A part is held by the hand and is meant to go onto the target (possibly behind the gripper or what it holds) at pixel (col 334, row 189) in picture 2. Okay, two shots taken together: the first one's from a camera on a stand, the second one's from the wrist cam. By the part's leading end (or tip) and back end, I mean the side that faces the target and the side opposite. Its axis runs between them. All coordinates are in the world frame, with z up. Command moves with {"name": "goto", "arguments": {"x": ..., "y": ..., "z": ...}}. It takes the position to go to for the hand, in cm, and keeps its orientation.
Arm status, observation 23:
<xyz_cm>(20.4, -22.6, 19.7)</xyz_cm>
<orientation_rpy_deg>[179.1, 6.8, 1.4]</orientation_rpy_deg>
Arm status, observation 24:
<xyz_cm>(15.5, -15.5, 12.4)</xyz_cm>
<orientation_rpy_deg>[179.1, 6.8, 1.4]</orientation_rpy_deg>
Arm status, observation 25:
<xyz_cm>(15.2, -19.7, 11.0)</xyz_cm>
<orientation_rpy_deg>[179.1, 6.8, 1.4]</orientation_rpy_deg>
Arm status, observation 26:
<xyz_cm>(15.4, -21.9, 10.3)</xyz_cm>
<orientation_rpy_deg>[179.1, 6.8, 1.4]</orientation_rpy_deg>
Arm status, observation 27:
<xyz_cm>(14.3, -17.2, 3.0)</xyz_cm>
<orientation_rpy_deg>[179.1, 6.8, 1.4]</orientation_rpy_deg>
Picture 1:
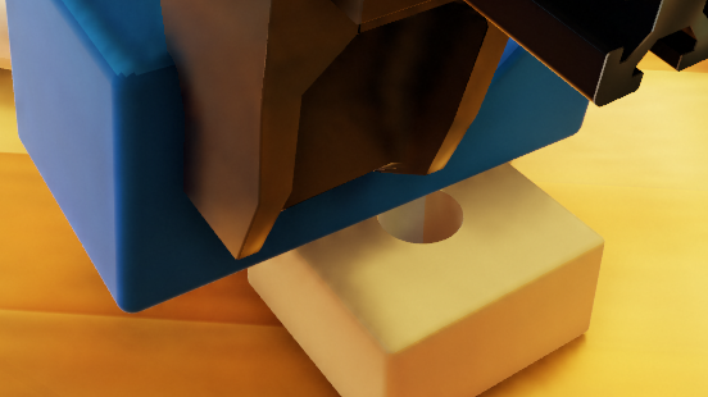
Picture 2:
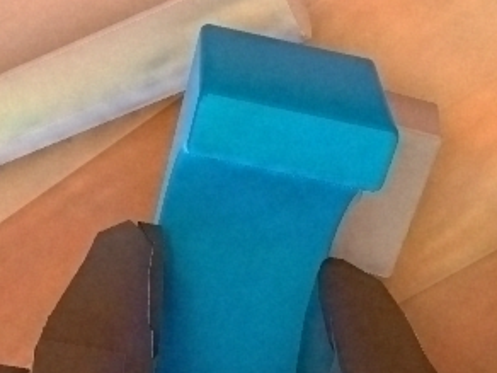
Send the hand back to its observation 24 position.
{"name": "goto", "arguments": {"x": 15.5, "y": -15.5, "z": 12.4}}
